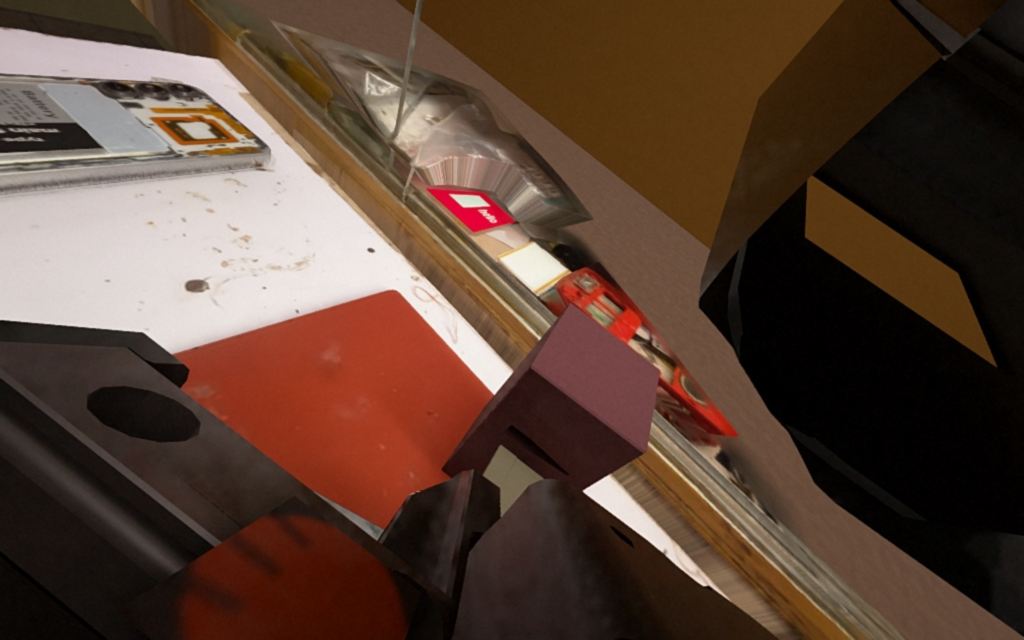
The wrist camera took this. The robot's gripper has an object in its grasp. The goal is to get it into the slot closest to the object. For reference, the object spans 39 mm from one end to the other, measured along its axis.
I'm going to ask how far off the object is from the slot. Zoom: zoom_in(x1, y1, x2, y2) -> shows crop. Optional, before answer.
zoom_in(450, 380, 600, 530)
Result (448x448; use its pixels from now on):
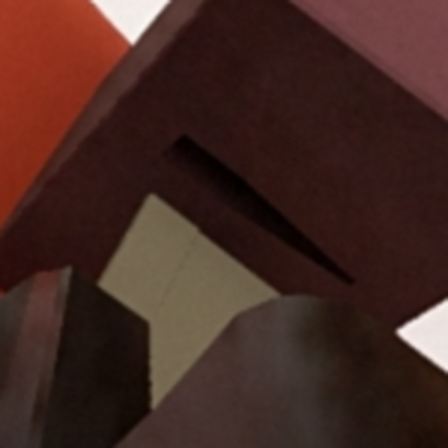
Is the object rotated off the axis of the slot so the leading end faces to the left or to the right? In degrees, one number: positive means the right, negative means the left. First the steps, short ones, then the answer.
Leading end at (222, 250)
10 mm back along its center line: (184, 329)
If it were straight, that would be at (184, 330)
The difference has a component of 0.4 px to the right
At about 10.32 px/mm, that's 0.4 / 10.32 = 0.0 mm
Its tail end leans asin(0.0 / 10) = 0° that way
=> 0
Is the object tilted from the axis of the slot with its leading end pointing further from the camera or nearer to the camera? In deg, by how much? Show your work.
If it were straight, the object would be seen about 56° from end-on
It's seen about 55° from end-on
Its tail end leans 56 - 55 = 1° nearer to the camera, so its leading end points further from the camera
=> 1° further
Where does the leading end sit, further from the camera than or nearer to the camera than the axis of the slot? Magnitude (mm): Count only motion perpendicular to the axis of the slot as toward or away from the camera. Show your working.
Leading end at (222, 250), slot at (262, 213)
Gap along the axis ≈ 1.5 mm
Pushed straight in, it lands at (227, 239)
Its miss has a component of 39.6 px further from the camera
Scale that way ≈ 5.79 px/mm
Offset = 39.6 / 5.79 = 6.8 mm
=> 6.8 mm further
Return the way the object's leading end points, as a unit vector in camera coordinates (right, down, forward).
[0.40, -0.48, 0.79]
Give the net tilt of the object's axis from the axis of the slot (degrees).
1
